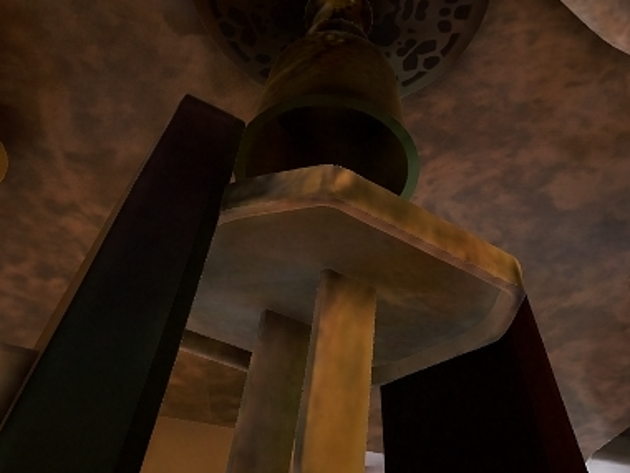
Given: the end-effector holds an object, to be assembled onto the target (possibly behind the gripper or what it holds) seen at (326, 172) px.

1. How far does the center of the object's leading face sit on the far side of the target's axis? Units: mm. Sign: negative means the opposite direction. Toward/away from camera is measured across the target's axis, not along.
-4.3
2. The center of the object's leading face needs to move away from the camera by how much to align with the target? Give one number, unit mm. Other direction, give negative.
+4.3
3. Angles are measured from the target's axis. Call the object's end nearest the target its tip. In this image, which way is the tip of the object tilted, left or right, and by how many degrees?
Right, 4 degrees
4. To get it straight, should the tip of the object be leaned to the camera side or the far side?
Lean it 10° to the far side.
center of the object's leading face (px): (318, 288)
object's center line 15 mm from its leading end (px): (292, 454)
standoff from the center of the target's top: 23.7 mm
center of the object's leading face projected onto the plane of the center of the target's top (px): (328, 151)
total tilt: 11°
